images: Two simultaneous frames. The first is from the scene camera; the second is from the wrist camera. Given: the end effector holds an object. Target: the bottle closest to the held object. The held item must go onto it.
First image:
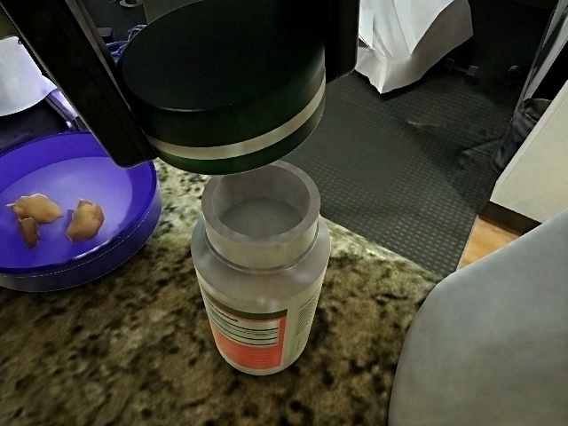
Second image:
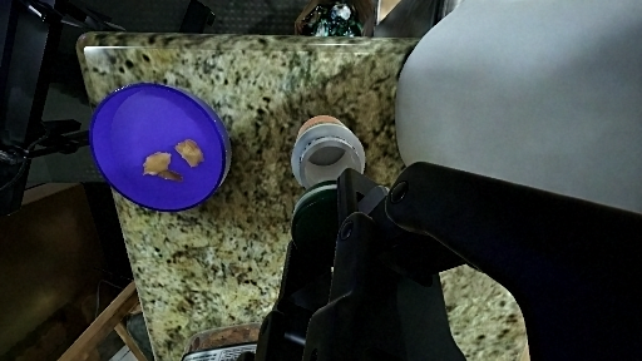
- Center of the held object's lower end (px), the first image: [233, 105]
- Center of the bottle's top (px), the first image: [261, 197]
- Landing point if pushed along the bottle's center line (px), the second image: [330, 187]
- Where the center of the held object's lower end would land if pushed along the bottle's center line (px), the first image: [241, 218]
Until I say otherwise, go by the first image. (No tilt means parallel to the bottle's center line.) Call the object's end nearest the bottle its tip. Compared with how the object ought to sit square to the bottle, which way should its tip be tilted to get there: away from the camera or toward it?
Toward it
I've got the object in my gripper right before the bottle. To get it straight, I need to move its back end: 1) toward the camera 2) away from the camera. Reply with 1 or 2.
2
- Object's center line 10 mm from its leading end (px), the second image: [336, 229]
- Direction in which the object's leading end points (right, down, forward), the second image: [0.04, -0.48, 0.87]
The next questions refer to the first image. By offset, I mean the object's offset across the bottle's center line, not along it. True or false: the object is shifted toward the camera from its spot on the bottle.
True
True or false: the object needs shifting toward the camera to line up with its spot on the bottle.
False
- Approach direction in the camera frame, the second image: [-0.04, -0.32, 0.95]
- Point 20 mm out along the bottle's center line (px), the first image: [261, 148]
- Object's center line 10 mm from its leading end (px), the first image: [221, 63]
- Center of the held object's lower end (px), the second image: [336, 216]
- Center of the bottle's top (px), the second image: [330, 171]
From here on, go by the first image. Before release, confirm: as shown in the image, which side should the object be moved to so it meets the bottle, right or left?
Right
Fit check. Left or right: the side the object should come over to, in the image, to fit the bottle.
Right
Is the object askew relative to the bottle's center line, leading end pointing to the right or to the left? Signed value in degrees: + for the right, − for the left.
10
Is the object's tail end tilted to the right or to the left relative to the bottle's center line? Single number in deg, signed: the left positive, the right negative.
10
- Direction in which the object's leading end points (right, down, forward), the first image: [0.12, 0.55, 0.83]
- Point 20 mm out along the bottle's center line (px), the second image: [333, 182]
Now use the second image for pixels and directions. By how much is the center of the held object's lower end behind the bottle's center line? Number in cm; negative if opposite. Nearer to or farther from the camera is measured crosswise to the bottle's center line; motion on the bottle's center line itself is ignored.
1.02
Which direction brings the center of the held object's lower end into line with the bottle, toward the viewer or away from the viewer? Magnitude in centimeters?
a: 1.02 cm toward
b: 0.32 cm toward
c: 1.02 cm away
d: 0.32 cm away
a
